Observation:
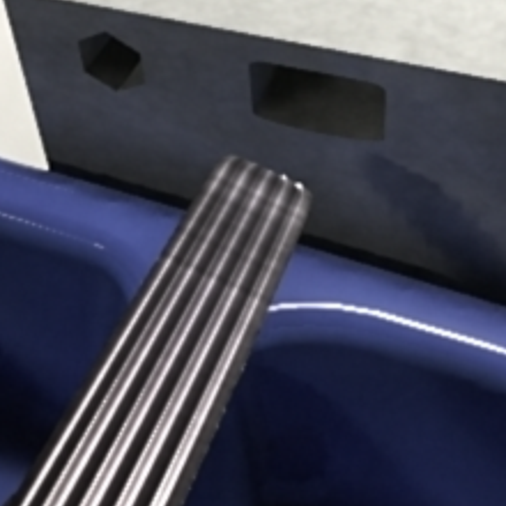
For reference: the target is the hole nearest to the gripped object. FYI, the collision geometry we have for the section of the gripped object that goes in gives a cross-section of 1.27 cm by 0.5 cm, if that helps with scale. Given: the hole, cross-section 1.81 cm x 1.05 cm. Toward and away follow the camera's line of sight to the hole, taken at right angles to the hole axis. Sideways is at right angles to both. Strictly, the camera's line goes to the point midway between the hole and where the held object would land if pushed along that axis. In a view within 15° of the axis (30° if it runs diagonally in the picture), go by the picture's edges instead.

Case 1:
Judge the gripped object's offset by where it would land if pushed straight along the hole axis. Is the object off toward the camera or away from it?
toward
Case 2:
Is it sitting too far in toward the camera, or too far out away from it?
Too far in toward the camera
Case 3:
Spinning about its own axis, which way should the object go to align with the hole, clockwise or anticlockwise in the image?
It should go anticlockwise.
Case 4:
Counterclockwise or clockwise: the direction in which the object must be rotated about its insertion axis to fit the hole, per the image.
counterclockwise
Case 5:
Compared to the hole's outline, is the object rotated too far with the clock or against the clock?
with
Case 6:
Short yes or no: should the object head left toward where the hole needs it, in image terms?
No
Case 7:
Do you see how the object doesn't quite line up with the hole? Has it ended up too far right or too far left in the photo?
It's ended up too far left.
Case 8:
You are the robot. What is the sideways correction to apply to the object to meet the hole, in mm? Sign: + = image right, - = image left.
+1.2 mm
